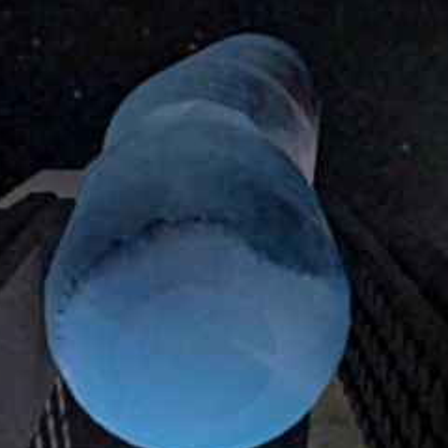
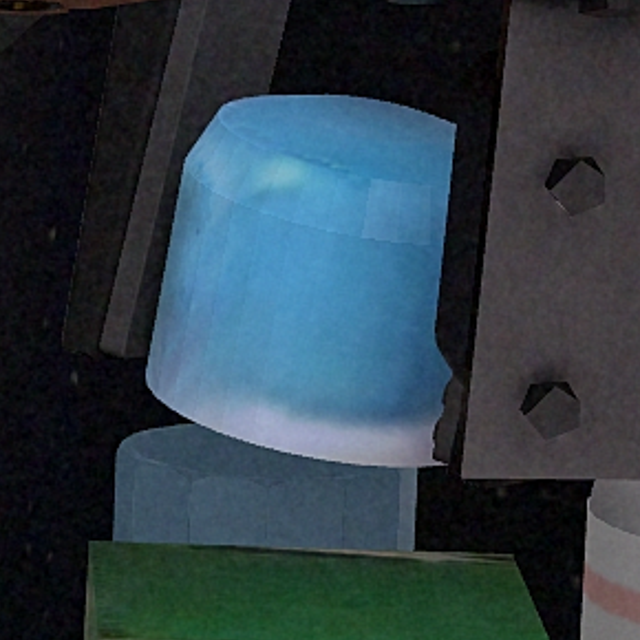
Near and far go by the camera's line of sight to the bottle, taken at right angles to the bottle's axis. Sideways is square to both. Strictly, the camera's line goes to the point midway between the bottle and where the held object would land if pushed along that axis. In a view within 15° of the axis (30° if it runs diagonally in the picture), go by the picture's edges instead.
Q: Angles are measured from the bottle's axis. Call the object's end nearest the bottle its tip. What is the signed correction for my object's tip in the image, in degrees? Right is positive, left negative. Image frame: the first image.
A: 9.8°
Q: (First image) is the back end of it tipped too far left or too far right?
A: right
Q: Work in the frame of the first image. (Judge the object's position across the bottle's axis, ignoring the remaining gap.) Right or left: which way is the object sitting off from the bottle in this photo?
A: right
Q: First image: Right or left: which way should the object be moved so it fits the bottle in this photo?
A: left
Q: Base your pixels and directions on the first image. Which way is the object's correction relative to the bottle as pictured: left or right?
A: Left
